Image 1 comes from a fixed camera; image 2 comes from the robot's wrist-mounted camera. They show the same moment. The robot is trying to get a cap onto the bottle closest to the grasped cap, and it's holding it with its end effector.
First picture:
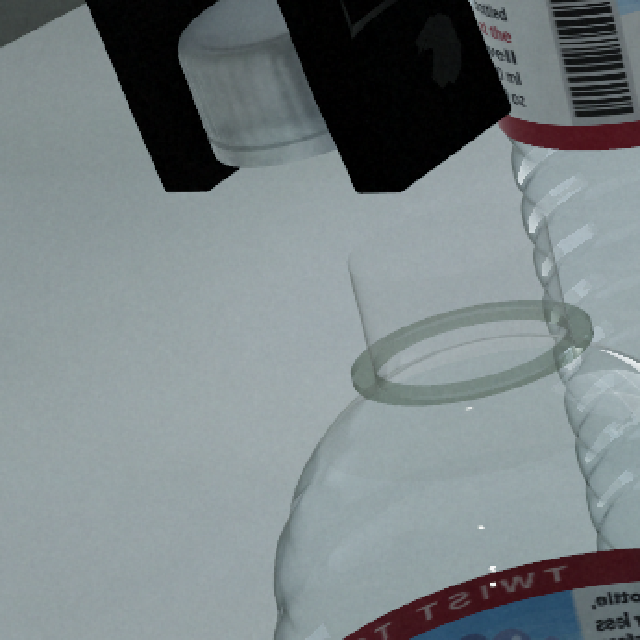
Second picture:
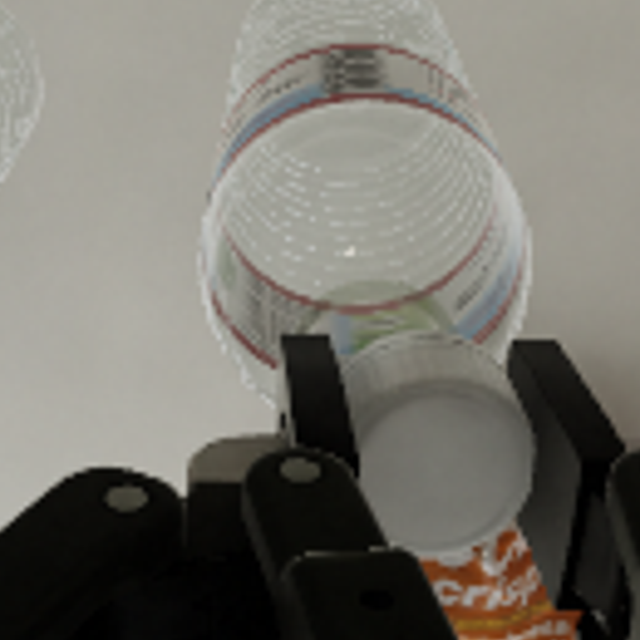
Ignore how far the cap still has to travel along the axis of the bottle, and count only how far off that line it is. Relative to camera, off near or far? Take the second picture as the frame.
Near

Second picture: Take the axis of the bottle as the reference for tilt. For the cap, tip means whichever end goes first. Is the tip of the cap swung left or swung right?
It's swung left.

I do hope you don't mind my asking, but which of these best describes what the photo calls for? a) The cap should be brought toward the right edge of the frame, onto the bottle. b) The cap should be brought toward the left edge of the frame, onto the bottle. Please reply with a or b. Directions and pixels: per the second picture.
b

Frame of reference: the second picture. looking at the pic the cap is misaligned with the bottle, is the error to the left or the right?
to the right

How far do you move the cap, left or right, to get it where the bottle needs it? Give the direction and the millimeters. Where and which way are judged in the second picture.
5.7 mm left

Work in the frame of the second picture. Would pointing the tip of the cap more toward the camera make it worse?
No
